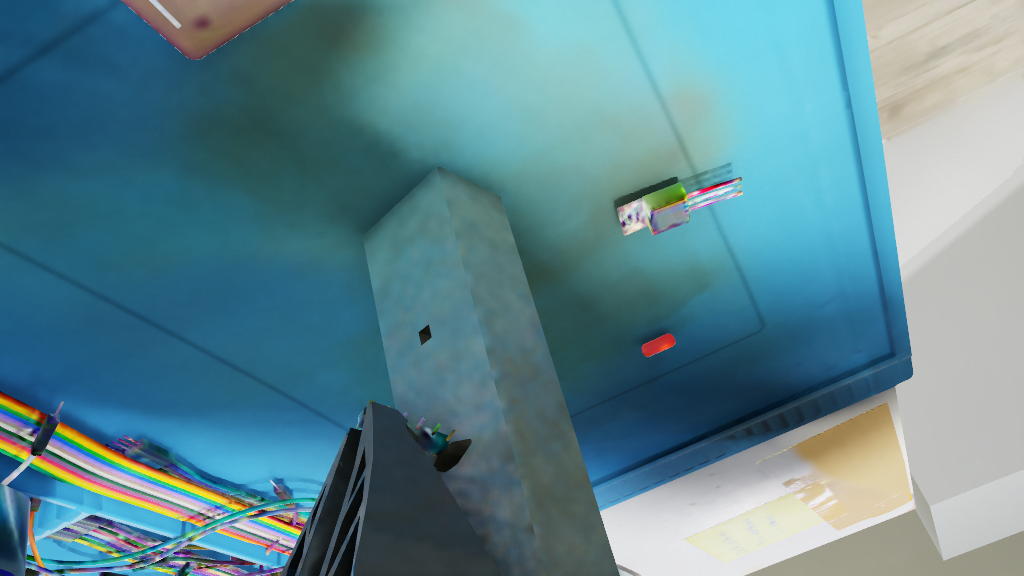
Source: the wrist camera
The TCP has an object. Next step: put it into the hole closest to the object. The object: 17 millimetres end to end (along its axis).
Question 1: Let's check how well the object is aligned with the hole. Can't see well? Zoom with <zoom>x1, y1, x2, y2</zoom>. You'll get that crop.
<zoom>340, 370, 520, 550</zoom>
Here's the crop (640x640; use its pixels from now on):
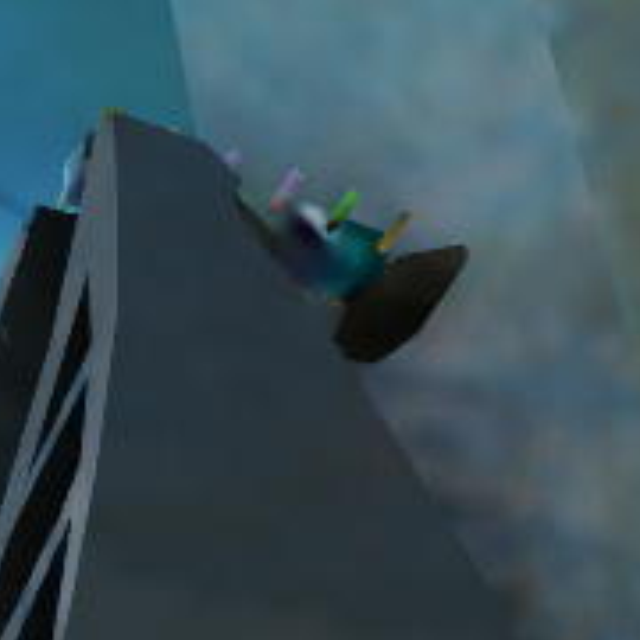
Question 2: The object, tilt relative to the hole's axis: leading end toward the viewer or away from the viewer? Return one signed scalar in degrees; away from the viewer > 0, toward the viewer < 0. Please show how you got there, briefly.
Leading end at [387, 267]
10 mm back along its center line: [208, 201]
If it were straight, that would be at [228, 236]
The difference has a component of 33.2 px away from the viewer
At about 13.59 px/mm, that's 33.2 / 13.59 = 2.4 mm
Its rear end leans asin(2.4 / 10) = 14° that way, so its leading end points toward the viewer
So: -14
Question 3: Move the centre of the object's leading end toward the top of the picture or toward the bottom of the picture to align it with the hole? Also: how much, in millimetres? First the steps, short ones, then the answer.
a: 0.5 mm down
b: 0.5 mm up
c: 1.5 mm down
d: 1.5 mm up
Leading end at [387, 267], hole at [398, 302]
Gap along the axis ≈ 0.6 mm
Pushed straight in, it lands at [396, 269]
Its miss has a component of 32.0 px toward the top of the picture
Scale that way ≈ 21.17 px/mm
Offset = 32.0 / 21.17 = 1.5 mm
So: c
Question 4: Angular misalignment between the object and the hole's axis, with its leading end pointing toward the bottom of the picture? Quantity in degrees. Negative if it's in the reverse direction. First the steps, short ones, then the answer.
Leading end at [387, 267]
10 mm back along its center line: [208, 201]
If it were straight, that would be at [228, 236]
The difference has a component of 30.3 px toward the top of the picture
At about 21.97 px/mm, that's 30.3 / 21.97 = 1.4 mm
Its rear end leans asin(1.4 / 10) = 8° that way, so its leading end points toward the bottom of the picture
So: 8
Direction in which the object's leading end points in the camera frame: [0.80, 0.39, 0.46]
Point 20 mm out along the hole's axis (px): [64, 239]
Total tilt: 16 degrees
